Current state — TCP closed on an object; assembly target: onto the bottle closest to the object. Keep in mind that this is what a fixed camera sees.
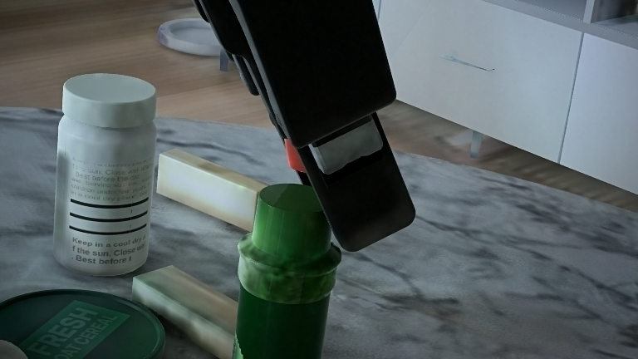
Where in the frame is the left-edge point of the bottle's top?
[258, 192]
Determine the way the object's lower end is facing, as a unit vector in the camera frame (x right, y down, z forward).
[0.14, 0.91, 0.39]
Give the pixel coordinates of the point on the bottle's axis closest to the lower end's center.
[301, 158]
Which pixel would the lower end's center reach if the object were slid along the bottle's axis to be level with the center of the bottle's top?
[326, 195]
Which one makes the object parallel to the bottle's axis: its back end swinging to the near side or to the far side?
Far side
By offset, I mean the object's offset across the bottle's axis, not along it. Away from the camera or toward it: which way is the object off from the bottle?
away
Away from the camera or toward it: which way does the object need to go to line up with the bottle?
toward
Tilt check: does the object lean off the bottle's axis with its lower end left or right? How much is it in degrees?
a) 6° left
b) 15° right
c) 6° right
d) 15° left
b
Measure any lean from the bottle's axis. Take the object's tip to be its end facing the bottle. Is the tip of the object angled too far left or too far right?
Too far right
